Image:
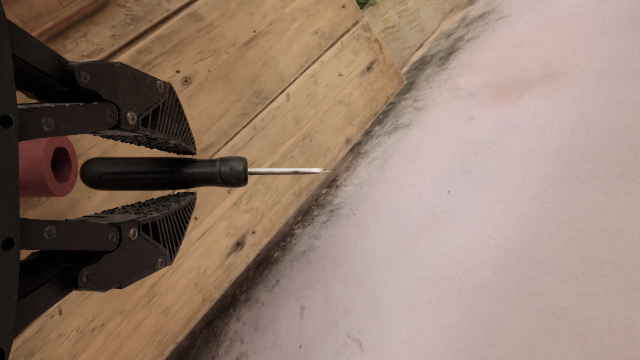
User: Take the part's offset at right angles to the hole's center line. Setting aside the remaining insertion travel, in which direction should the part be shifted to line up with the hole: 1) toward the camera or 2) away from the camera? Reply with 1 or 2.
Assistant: 2

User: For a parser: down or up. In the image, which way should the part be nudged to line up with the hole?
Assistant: up
